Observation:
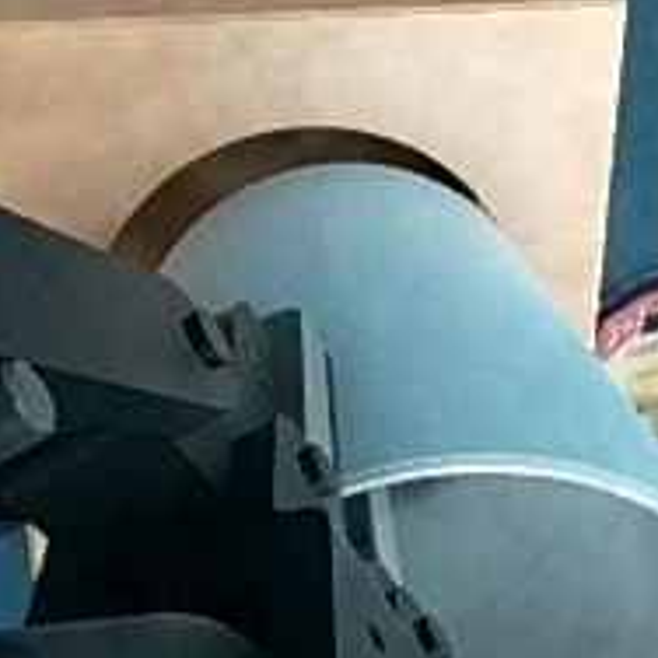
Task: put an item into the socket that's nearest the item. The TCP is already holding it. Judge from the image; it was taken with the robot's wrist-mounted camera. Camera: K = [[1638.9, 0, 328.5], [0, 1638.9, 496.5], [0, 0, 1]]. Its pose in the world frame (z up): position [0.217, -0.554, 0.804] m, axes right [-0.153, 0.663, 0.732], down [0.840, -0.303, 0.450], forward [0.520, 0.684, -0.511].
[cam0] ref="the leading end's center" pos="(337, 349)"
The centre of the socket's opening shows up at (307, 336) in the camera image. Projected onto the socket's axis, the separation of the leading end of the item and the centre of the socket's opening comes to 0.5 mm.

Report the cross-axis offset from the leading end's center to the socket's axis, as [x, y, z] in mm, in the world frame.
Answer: [-1.6, -3.9, -3.3]
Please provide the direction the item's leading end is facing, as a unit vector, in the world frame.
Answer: [0.00, 0.66, -0.75]
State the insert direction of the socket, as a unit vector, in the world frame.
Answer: [0.00, 0.65, -0.76]
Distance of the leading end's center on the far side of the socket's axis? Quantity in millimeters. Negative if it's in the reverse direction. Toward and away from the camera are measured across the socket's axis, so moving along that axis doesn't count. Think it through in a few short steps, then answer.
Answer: Leading end at (337, 349), socket at (307, 336)
Gap along the axis ≈ 0.5 mm
Pushed straight in, it lands at (336, 347)
Its miss has a component of 18.3 px farther from the camera
Scale that way ≈ 5.42 px/mm
Offset = 18.3 / 5.42 = 3.4 mm
Answer: 3.4
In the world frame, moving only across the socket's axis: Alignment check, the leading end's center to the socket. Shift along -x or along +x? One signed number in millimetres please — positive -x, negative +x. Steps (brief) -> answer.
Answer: Move right ≈ -4.1 mm, along [-0.37, 0.70, 0.60]
Move farther from the camera ≈ -3.4 mm, along [0.93, 0.29, 0.24]
x: -4.1 × -0.37 + -3.4 × 0.93 = -1.6 mm
Answer: 1.6
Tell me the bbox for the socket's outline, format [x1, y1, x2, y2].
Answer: [88, 127, 521, 517]
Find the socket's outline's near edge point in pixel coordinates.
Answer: (252, 134)
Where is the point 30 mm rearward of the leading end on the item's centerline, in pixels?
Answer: (361, 441)
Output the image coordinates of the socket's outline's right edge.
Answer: (518, 279)
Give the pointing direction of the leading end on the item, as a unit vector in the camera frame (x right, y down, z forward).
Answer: [-0.12, -0.53, 0.84]
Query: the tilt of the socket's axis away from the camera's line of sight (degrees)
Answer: 28 degrees
